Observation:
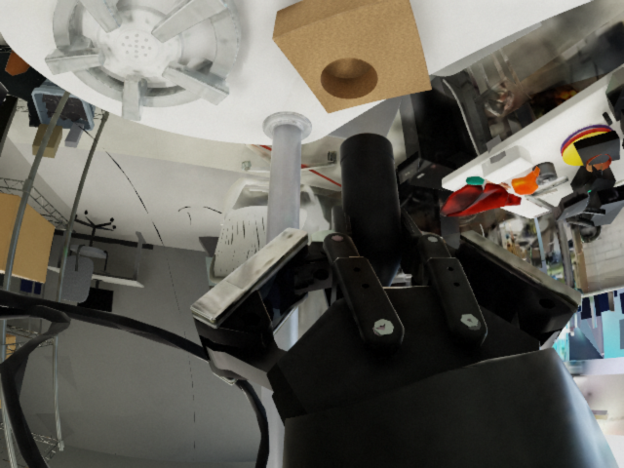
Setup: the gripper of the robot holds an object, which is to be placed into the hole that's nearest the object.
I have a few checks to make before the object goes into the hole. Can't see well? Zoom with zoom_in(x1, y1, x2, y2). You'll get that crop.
zoom_in(230, 50, 570, 390)
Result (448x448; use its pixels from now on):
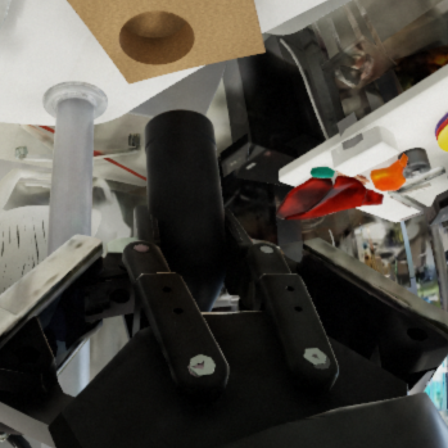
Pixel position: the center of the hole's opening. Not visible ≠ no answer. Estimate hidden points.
[156, 39]
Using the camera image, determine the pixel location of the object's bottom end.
[178, 128]
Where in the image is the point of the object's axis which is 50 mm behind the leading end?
[187, 232]
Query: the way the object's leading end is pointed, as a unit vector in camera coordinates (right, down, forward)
[0.00, -0.96, 0.29]
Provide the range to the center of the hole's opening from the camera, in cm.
18.8 cm
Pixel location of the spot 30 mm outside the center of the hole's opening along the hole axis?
[161, 89]
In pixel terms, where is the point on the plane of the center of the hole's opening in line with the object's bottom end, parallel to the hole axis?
[173, 71]
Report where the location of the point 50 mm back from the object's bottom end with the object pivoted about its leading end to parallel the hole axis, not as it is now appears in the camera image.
[186, 232]
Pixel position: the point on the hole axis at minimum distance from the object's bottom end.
[161, 97]
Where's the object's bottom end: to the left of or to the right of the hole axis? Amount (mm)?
right, 6.0 mm
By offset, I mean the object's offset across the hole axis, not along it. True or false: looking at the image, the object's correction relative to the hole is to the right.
False
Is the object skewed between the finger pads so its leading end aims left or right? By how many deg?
left, 1 deg
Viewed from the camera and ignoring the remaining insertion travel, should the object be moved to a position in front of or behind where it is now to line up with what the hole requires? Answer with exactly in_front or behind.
in_front
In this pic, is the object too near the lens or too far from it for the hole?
Too far
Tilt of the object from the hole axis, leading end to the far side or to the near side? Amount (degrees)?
0 deg
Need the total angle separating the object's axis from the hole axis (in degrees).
0 deg
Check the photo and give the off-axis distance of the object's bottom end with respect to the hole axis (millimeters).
24.2 mm
